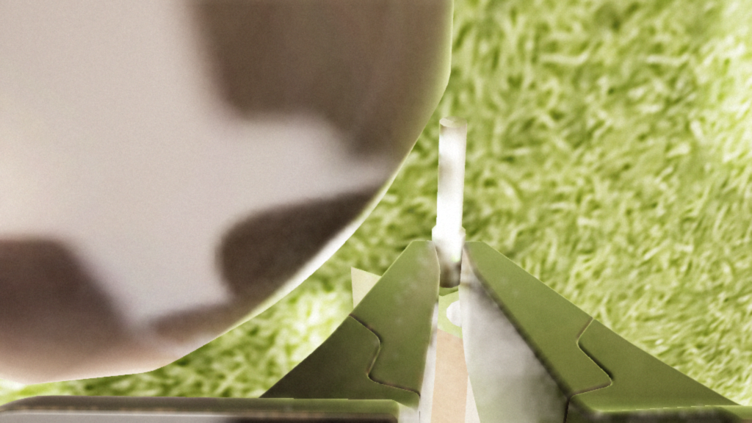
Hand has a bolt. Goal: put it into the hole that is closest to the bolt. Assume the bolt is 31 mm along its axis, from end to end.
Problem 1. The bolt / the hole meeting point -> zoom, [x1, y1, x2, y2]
[280, 93, 610, 423]
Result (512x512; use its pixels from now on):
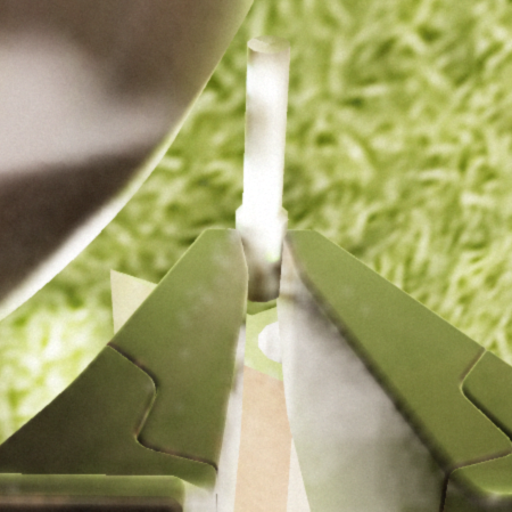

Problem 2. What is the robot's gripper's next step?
Move the bolt 4.4 mm right and 3.6 mm farther from the camera. Then slide it straight in.

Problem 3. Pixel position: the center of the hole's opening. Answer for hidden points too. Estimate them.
(291, 342)

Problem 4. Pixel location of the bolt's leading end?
(258, 286)

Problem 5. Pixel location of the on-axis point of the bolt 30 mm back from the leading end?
(268, 53)

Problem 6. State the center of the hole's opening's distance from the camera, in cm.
12.2 cm

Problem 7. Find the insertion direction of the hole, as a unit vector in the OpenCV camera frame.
[0.03, 0.85, 0.53]

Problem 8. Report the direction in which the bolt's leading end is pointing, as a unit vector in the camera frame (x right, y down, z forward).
[0.03, 0.84, 0.54]

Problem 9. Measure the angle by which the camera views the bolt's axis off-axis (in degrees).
51°

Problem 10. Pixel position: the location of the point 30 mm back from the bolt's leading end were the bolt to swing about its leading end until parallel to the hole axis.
(268, 53)

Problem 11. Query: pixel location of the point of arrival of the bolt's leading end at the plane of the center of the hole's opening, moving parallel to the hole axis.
(255, 358)
